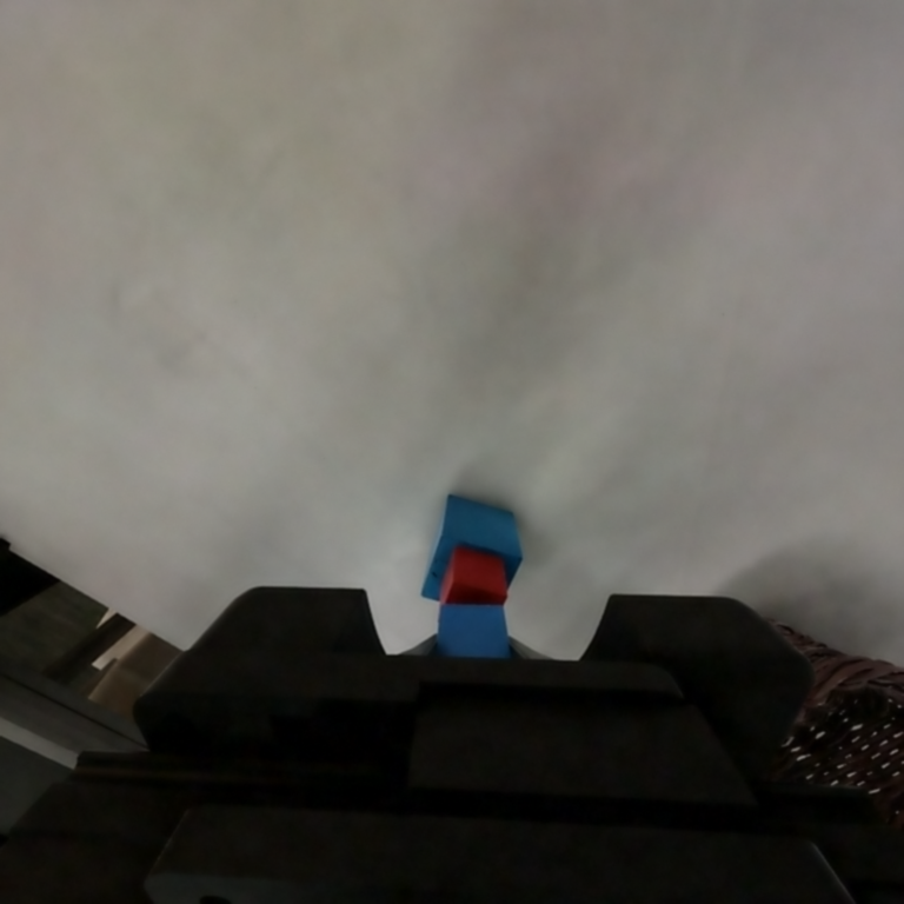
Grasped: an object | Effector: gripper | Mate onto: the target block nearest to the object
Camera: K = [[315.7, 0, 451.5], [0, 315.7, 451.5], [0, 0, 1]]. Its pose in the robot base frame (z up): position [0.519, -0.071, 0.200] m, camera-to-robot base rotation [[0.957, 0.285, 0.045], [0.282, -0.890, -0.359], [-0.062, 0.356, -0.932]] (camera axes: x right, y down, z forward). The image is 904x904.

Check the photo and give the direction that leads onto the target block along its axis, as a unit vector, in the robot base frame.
[0.00, 0.00, -1.00]

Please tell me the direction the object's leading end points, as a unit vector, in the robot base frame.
[0.02, -0.11, -0.99]

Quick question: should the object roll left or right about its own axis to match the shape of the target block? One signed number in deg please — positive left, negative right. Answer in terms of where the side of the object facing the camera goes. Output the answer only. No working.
-17.7

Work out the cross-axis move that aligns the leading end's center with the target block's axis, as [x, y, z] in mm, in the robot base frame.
[-0.1, 0.2, 0.0]

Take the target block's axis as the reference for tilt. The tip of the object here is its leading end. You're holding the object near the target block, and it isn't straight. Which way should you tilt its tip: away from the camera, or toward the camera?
toward
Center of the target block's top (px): [471, 610]
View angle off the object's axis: 43.9°
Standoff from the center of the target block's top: 1.08 cm
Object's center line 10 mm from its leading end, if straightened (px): [471, 649]
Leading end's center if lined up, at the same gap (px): [471, 629]
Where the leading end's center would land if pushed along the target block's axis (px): [471, 611]
